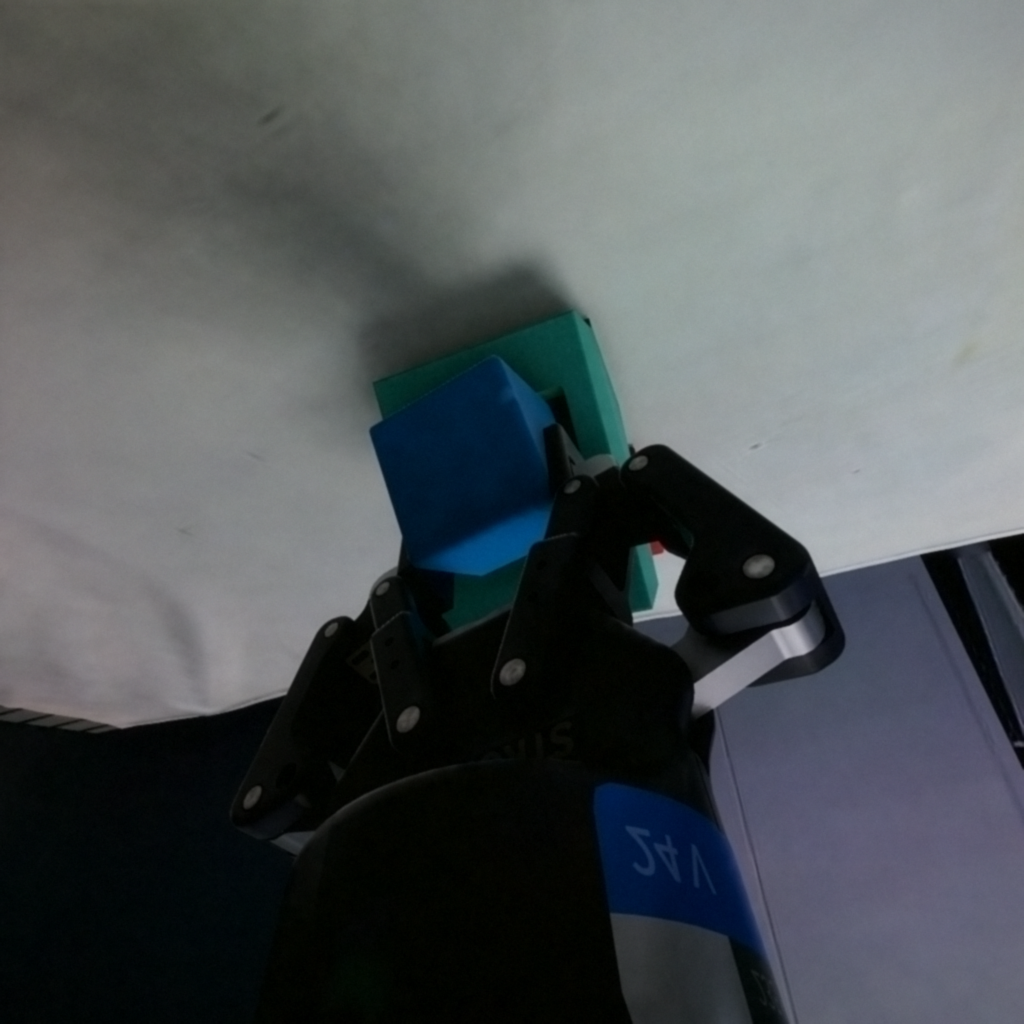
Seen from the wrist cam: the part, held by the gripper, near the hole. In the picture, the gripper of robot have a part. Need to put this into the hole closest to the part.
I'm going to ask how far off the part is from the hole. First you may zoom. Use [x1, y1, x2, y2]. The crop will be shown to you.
[290, 290, 690, 690]
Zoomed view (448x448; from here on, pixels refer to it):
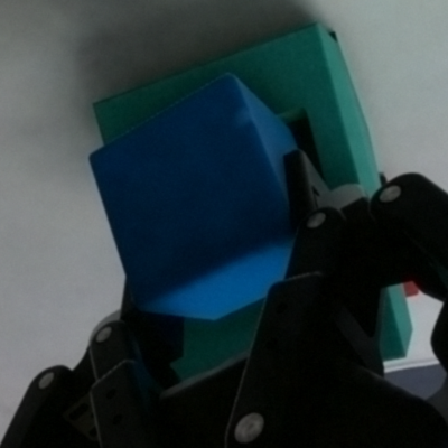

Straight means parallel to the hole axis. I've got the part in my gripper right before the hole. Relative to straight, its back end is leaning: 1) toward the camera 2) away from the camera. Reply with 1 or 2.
2

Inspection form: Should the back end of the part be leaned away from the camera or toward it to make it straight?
The back end should be leaned 3° toward the camera.

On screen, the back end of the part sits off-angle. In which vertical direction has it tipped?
Up

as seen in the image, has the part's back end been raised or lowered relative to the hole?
it's been raised.

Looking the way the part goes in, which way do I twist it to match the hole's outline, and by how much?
Clockwise, 11°

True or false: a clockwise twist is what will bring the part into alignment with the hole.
True

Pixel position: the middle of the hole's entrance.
(255, 199)

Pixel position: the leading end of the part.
(251, 224)

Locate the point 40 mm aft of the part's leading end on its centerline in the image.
(197, 198)

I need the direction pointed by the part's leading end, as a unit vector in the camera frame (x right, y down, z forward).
[0.39, 0.15, 0.91]

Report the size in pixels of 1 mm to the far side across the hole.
2.8

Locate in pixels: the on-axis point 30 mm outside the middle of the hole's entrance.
(226, 204)

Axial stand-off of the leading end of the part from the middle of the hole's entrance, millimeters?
8.3 mm

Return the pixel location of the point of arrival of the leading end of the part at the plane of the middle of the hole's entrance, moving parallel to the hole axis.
(258, 222)

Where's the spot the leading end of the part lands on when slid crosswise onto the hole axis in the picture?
(248, 200)

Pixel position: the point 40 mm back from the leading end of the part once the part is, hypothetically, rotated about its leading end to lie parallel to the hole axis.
(210, 236)
